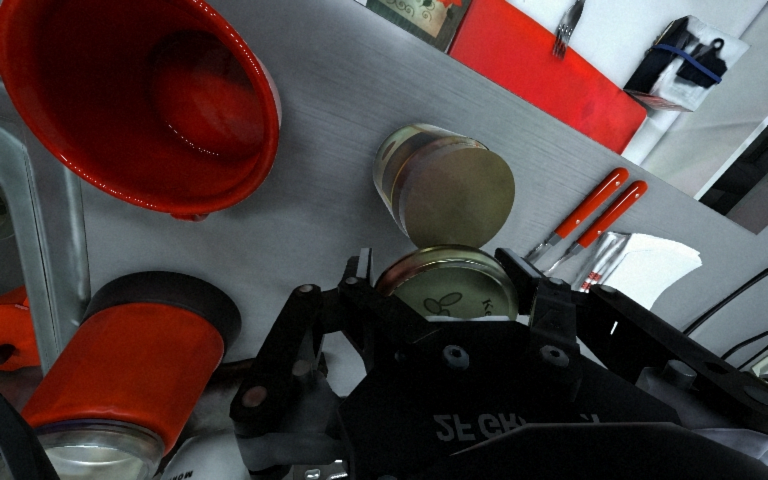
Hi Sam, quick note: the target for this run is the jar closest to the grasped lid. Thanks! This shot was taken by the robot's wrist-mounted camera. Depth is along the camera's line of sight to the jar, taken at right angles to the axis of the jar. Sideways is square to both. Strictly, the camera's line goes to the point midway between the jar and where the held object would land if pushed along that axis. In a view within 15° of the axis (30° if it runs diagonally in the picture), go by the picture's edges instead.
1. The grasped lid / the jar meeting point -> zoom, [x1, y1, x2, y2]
[230, 40, 530, 340]
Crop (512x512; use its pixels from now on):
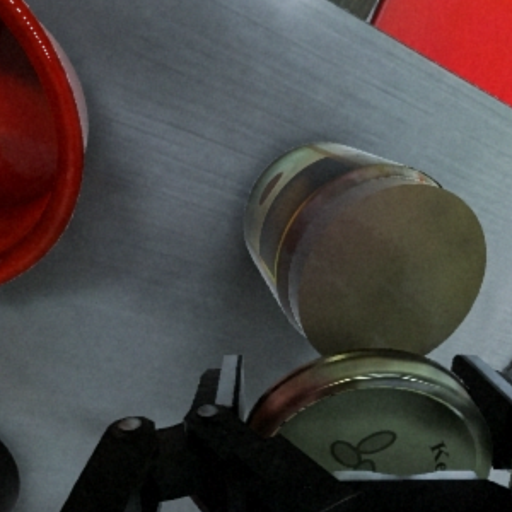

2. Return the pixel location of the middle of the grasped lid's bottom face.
[358, 451]

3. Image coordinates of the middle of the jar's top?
[394, 288]

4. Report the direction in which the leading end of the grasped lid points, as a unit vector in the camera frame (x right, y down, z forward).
[-0.02, -0.48, 0.87]

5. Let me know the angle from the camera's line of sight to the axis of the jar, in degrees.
37 deg

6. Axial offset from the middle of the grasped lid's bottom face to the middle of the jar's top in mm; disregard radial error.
31 mm

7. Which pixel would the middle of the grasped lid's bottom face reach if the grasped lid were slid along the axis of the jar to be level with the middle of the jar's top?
[325, 393]

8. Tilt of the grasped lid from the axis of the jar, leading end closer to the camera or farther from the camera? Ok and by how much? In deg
Farther, 8 deg

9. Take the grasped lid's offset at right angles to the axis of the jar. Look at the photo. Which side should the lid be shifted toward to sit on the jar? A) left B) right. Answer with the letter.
B

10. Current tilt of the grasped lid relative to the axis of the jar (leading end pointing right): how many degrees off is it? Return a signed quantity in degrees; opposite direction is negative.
8

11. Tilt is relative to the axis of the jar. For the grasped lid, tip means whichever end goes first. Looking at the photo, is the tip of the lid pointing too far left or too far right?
It's pointing too far right.

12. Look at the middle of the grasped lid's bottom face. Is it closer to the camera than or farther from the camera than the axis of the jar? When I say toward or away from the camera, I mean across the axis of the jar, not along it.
Farther

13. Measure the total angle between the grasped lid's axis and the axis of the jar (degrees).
11 deg
